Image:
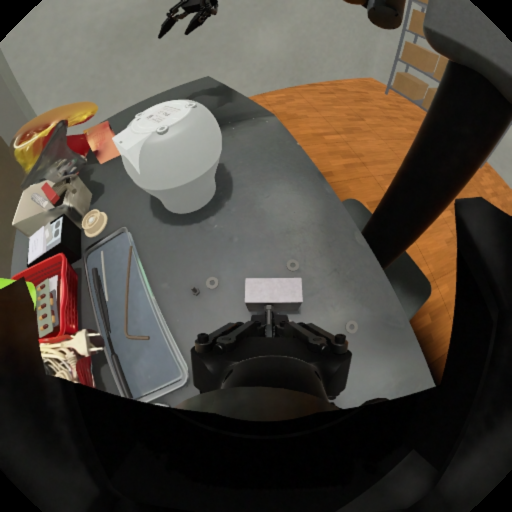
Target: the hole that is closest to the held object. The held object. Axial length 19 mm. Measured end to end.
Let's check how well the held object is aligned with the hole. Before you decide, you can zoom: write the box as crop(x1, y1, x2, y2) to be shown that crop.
crop(210, 250, 310, 350)
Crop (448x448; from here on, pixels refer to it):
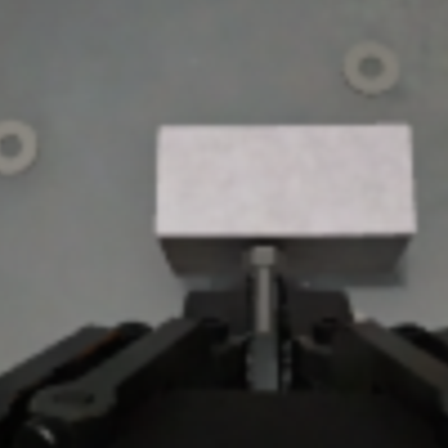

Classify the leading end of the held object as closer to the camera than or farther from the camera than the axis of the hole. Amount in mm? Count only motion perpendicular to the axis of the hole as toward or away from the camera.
Can't tell exactly from this view: probably between 21 mm closer and 2 mm closer. I'd look again from closer, or from another side.

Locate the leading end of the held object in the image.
(263, 252)

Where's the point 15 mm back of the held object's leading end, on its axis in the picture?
(263, 315)

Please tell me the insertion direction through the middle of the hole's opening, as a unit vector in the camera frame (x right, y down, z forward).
[0.02, -0.90, 0.44]

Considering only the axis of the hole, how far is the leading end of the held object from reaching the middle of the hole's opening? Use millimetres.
1 mm

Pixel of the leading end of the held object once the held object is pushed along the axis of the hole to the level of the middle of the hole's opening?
(263, 247)
